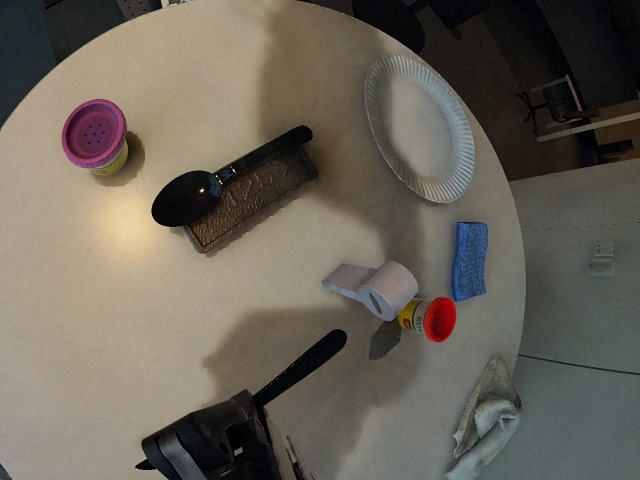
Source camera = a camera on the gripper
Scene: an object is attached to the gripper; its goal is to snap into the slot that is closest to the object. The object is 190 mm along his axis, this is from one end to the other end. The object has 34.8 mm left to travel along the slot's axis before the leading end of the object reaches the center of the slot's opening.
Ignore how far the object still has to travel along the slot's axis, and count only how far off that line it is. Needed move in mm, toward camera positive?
-3 mm

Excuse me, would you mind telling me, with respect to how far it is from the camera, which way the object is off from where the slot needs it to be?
Too near the camera

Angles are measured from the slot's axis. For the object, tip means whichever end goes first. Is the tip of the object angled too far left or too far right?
Too far right

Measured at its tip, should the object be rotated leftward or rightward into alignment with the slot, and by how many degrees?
Leftward, 4°

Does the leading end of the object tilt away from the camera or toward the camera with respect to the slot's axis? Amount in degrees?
0 deg

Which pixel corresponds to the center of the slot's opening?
[375, 303]

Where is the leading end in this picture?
[345, 333]

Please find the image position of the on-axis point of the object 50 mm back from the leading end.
[291, 375]

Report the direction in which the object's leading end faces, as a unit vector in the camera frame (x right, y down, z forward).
[0.77, -0.52, 0.38]

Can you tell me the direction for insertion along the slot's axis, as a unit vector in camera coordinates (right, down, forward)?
[0.72, -0.57, 0.40]

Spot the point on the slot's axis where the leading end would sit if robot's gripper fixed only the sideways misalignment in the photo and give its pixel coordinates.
[345, 334]

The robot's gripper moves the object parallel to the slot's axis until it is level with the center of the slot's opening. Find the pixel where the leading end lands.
[376, 302]

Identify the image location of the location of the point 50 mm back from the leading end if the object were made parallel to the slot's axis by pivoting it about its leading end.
[295, 379]
